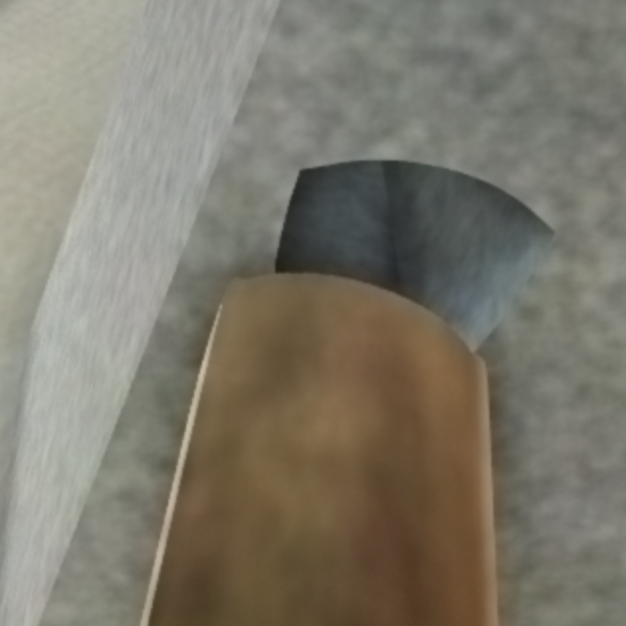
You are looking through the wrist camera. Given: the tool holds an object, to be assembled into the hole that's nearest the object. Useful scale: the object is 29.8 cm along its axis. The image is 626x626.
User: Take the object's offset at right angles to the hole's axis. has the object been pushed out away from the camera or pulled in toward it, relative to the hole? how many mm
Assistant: pulled in toward the camera, 3.8 mm
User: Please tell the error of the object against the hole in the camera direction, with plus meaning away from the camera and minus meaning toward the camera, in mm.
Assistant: -3.8 mm
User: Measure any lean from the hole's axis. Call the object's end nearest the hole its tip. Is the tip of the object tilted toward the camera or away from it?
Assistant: away
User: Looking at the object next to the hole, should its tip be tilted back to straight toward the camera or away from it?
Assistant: Its tip should be tilted back toward the camera.
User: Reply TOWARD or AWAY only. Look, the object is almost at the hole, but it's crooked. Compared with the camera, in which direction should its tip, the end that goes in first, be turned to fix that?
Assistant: TOWARD
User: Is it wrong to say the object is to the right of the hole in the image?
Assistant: Yes
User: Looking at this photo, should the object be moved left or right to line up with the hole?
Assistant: It should be moved right.
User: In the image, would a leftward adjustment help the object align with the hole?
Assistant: No
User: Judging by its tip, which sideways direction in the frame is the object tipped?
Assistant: Right
